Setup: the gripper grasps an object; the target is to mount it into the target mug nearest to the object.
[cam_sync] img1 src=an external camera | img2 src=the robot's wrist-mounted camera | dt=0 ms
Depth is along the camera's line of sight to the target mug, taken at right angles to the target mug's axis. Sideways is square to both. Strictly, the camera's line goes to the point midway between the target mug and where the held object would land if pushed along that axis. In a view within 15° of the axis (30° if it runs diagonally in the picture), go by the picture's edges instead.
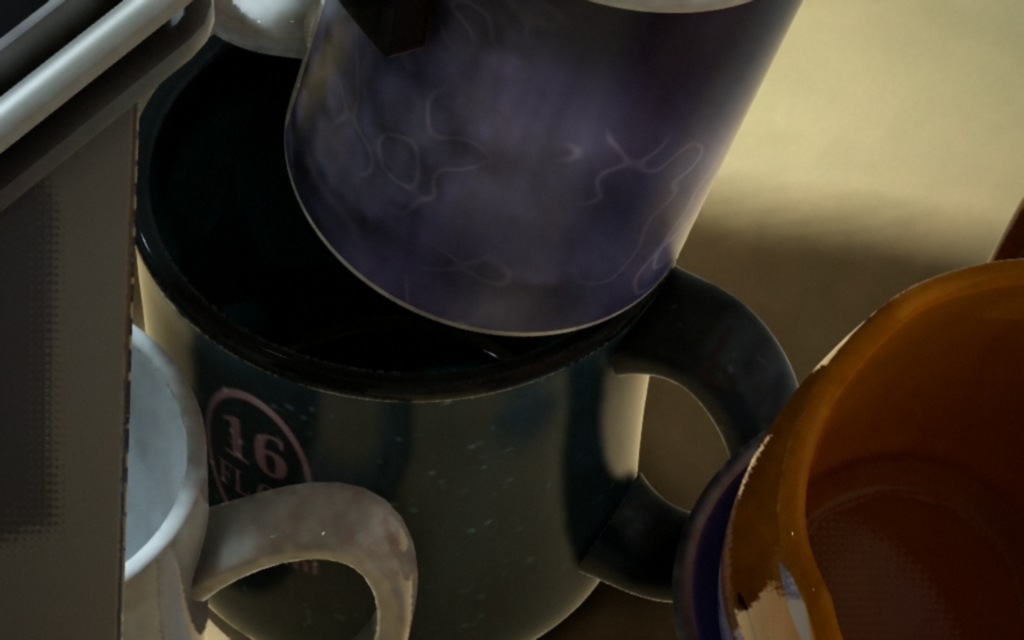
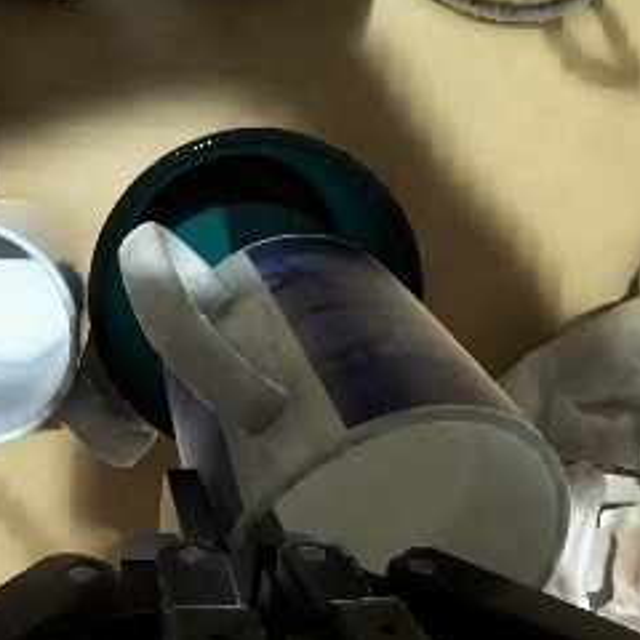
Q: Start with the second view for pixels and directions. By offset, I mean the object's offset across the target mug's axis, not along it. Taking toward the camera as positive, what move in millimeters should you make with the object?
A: 15.4 mm
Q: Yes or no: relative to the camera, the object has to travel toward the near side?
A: Yes
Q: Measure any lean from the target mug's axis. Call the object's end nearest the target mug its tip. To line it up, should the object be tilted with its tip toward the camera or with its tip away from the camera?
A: Tilt it 12° with its tip away from the camera.
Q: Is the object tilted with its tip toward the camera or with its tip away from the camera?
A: It's tilted 12° with its tip toward the camera.
